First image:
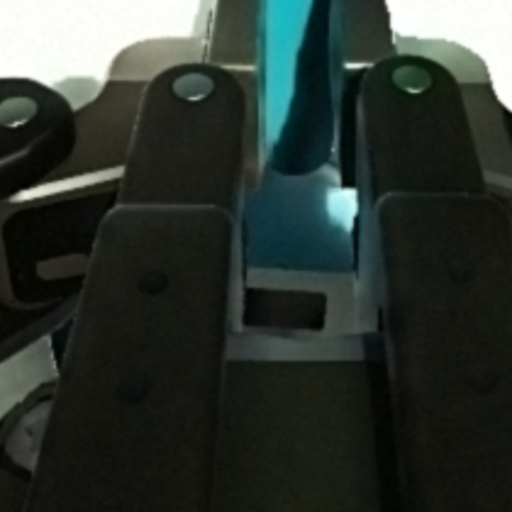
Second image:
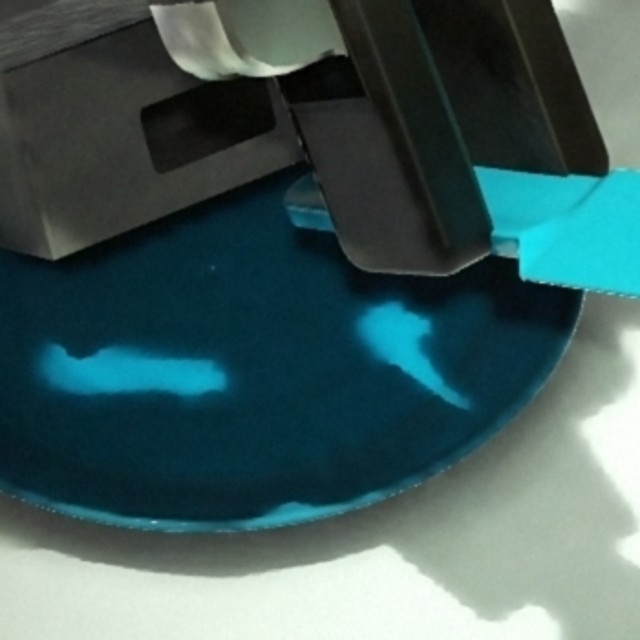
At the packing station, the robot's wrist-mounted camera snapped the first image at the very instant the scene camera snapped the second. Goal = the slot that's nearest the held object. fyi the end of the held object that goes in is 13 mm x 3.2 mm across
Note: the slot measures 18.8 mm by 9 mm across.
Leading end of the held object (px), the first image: (297, 171)
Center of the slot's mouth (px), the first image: (275, 308)
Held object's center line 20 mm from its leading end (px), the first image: (297, 78)
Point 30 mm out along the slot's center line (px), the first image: (274, 175)
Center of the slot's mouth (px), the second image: (208, 119)
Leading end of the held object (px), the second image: (308, 186)
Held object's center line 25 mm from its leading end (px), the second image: (420, 200)
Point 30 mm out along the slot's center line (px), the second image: (334, 139)
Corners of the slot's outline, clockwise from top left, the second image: (137, 109), (261, 62), (278, 128), (155, 177)
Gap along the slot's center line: 27.1 mm
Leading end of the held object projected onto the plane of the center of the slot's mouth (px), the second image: (195, 165)
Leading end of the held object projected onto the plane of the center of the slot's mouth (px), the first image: (296, 288)

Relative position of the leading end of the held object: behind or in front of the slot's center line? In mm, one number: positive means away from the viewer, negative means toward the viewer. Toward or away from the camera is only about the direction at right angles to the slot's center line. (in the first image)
4.6

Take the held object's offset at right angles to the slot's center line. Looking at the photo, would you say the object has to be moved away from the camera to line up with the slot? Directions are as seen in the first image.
No

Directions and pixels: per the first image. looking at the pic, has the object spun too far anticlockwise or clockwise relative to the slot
anticlockwise

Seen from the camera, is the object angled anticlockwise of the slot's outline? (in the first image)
Yes

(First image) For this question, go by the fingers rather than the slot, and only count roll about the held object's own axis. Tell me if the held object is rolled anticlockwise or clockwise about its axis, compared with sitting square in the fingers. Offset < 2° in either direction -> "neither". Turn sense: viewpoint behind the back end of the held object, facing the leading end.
Anticlockwise

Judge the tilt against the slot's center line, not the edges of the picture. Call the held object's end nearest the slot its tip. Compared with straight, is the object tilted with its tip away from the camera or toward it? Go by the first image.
It's tilted with its tip away from the camera.

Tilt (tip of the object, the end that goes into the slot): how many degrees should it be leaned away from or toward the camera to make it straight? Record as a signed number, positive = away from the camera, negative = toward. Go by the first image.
-2°
